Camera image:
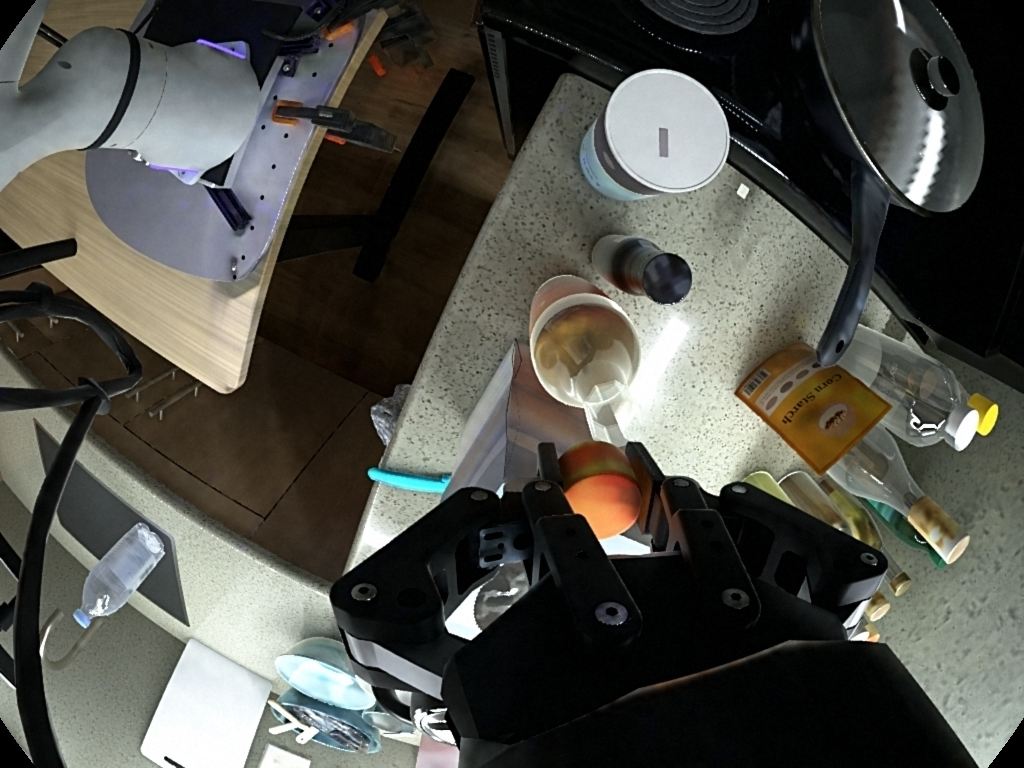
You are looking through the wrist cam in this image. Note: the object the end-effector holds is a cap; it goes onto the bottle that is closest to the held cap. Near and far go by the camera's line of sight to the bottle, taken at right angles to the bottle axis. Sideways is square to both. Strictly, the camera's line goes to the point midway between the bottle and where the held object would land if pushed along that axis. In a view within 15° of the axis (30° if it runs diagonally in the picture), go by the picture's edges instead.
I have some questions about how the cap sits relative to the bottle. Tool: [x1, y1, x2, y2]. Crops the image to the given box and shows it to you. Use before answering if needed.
[490, 370, 670, 550]
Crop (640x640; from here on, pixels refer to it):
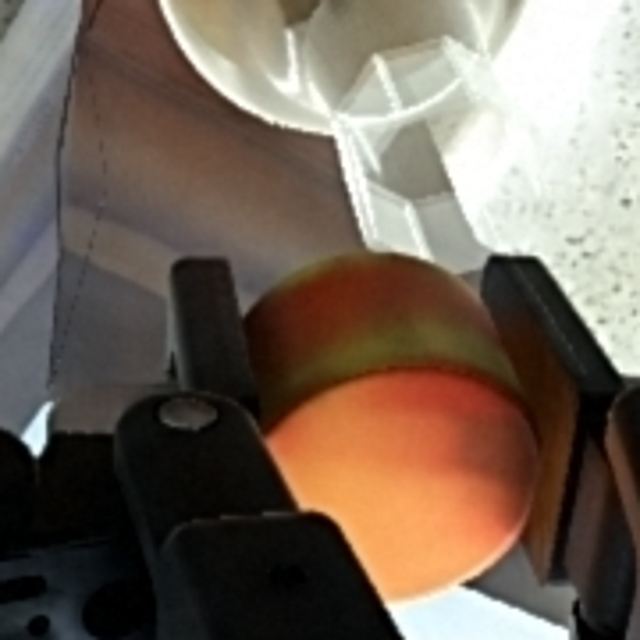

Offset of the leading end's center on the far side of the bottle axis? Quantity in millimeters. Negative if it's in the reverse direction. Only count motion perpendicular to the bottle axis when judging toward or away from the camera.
+4.5

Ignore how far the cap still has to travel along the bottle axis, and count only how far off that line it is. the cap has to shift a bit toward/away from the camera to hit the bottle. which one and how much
toward, 4.5 mm

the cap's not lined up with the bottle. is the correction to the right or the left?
to the right

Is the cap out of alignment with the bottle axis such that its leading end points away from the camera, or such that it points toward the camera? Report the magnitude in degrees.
toward, 1.2°

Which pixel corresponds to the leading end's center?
(360, 366)

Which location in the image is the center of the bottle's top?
(454, 189)

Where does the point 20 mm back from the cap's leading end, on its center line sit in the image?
(388, 479)

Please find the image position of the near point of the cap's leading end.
(320, 255)

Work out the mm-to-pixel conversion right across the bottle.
8.2

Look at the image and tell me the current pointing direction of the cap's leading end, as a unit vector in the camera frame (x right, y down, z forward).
[0.02, -0.38, 0.92]

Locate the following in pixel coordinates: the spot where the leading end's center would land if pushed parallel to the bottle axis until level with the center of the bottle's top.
(335, 263)

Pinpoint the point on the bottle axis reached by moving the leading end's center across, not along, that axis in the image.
(494, 285)

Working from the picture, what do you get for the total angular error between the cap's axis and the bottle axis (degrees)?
1.2°
